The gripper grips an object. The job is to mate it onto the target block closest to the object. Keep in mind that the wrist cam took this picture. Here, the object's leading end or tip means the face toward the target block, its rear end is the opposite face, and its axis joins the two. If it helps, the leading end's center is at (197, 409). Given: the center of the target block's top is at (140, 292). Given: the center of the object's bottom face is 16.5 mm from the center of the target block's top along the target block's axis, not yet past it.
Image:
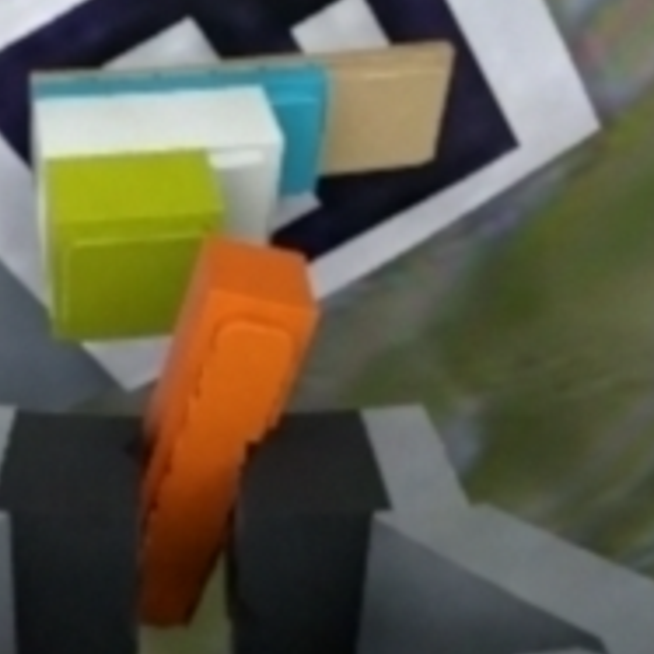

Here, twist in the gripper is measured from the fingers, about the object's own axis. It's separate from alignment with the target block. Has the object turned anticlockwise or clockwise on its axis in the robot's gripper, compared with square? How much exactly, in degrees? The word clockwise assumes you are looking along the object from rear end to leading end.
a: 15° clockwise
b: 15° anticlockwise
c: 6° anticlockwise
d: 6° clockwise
a
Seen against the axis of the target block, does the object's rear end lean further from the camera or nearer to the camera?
nearer
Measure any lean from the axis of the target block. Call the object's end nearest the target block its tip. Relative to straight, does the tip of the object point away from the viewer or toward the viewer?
away
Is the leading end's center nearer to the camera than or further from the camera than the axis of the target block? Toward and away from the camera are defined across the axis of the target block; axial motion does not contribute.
nearer
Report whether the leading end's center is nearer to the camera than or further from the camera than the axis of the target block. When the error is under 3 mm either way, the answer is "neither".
neither
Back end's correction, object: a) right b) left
a
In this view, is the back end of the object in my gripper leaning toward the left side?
Yes
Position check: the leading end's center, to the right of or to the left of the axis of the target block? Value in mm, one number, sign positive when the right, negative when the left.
2.6
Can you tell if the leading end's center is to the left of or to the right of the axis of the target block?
right
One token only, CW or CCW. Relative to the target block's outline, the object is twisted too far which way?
CW
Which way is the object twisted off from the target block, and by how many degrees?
Clockwise, 14°
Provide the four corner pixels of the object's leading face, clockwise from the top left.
(207, 231), (304, 254), (188, 556), (101, 538)
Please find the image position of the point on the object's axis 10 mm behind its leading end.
(199, 481)
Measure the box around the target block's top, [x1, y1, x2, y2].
[64, 231, 219, 347]
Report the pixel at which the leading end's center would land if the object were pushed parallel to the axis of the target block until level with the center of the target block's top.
(164, 274)
